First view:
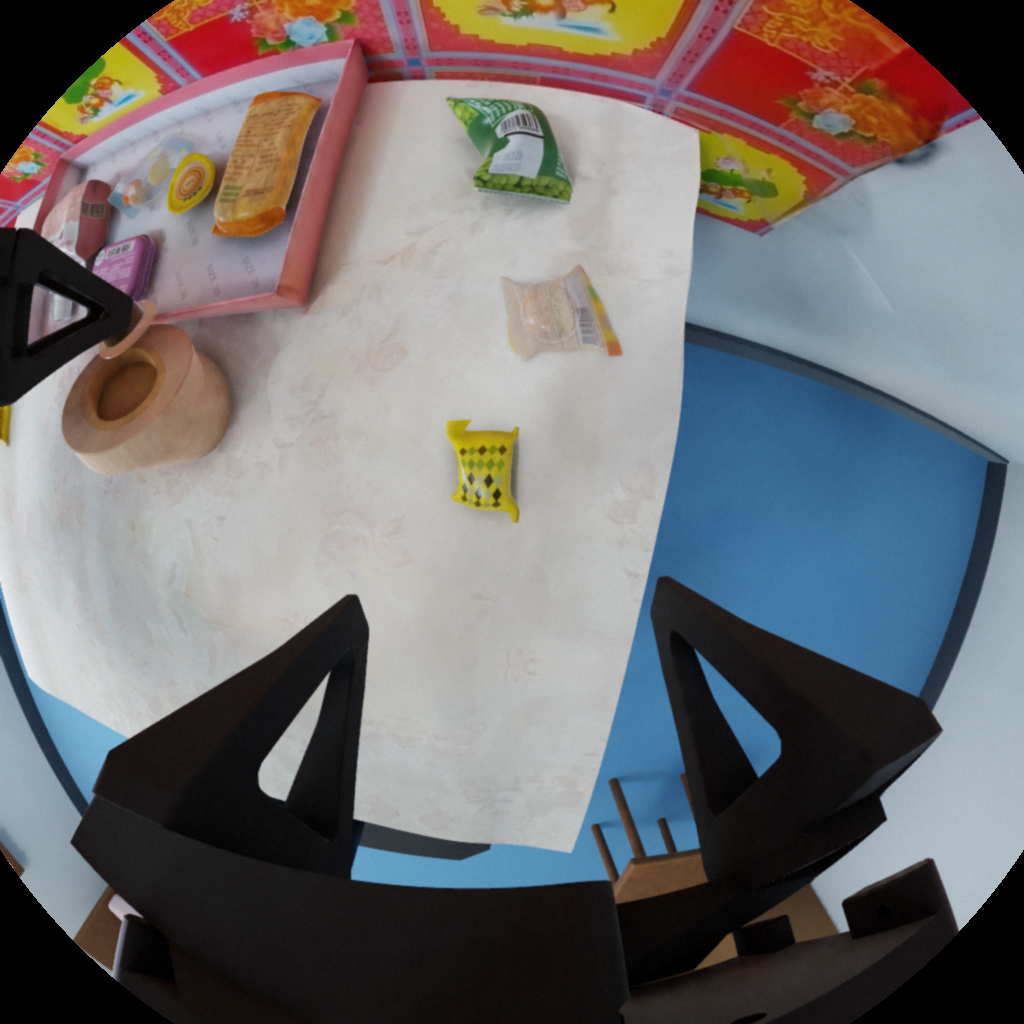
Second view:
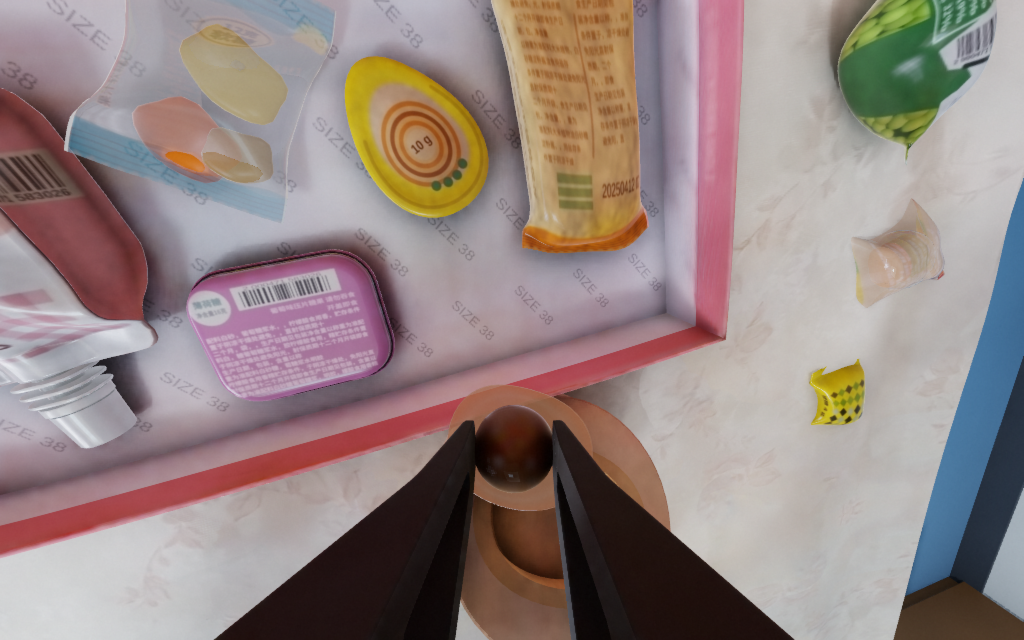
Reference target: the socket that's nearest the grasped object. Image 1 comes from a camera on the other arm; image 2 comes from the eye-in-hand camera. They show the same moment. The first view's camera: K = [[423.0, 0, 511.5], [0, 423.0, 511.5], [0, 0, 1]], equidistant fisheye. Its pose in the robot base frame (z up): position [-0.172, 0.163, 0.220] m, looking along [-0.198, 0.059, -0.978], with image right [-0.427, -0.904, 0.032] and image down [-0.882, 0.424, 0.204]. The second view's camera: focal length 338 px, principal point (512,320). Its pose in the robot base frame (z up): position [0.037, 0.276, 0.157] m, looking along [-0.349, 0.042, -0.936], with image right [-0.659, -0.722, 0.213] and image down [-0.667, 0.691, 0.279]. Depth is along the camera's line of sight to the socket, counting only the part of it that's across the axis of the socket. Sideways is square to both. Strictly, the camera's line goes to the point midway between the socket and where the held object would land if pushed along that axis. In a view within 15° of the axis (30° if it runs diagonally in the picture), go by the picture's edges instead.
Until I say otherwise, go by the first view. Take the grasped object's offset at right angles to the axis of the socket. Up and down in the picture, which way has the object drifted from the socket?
Up
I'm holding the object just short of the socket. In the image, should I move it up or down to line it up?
down
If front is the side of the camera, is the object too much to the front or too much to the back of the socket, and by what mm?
Too much to the back, 24 mm.
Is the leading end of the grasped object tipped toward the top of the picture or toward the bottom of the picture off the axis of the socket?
Up
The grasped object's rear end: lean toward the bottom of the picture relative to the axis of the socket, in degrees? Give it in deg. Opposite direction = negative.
9
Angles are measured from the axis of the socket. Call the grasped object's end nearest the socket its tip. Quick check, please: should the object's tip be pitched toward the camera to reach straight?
No
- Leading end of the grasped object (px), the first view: (128,327)
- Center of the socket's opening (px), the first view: (122,381)
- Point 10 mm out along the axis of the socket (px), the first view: (113,368)
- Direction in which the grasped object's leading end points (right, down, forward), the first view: [0.00, 0.41, 0.91]
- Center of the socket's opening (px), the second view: (563,514)
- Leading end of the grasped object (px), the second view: (519,442)
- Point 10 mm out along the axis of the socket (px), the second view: (573,518)
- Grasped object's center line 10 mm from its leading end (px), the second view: (519,444)
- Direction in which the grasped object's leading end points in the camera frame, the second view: [0.02, 0.29, 0.96]
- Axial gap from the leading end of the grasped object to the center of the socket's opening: 10 mm
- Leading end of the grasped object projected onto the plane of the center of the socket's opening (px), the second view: (513,443)
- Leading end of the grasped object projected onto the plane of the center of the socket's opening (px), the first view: (135,341)
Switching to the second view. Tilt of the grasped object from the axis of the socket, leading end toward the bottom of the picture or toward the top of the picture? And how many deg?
6° up
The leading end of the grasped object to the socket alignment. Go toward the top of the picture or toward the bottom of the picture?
Down
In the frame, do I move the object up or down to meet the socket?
down
